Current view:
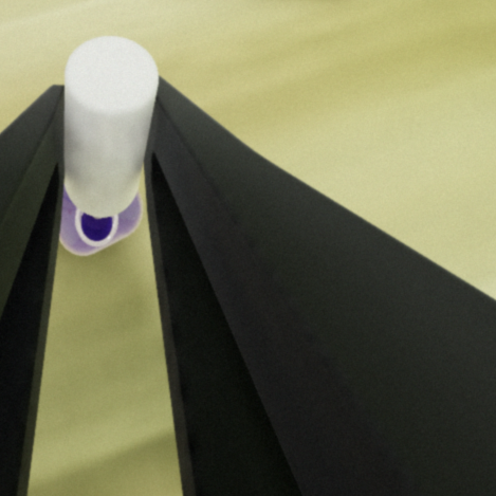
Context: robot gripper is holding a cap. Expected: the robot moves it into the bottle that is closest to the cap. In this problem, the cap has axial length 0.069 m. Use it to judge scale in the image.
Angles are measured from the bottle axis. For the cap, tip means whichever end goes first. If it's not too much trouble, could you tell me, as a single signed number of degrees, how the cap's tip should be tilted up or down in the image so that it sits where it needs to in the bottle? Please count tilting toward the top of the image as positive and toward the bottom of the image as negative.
+26°
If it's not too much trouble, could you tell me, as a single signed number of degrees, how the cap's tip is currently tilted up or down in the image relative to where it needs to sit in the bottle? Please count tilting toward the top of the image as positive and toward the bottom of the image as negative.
-26°
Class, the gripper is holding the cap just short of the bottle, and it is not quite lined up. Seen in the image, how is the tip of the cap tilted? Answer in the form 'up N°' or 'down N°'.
down 26°
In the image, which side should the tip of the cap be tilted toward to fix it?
Right
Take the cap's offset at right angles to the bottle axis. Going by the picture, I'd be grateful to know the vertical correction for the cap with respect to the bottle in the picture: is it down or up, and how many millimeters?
Down, 3.2 mm
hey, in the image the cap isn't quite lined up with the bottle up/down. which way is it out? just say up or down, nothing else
up
